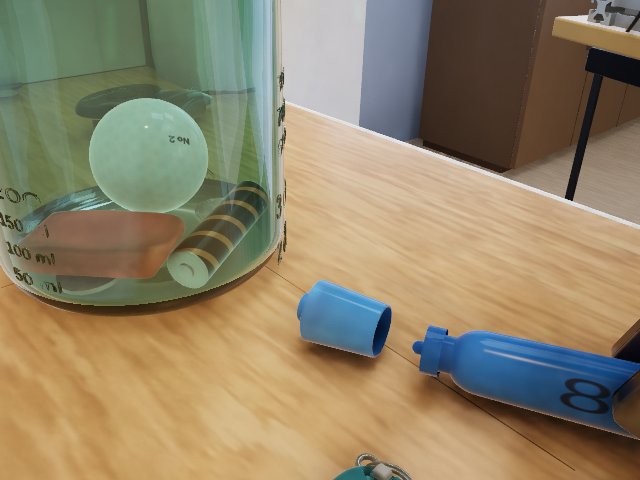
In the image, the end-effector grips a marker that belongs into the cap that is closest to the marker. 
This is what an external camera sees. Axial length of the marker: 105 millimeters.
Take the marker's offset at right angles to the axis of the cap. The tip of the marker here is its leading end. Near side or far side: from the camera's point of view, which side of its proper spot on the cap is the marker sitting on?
Near side
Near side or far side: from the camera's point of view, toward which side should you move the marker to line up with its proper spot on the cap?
Far side
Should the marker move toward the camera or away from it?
away
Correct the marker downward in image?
No
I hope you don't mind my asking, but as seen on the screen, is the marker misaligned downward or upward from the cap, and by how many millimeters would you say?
Downward, 1 mm
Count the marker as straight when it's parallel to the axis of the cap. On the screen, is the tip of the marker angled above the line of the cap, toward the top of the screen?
No
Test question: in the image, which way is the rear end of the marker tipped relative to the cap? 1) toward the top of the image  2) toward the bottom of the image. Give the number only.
1
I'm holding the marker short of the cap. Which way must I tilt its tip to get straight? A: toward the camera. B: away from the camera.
B
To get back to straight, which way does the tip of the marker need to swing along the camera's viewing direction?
Away from the camera
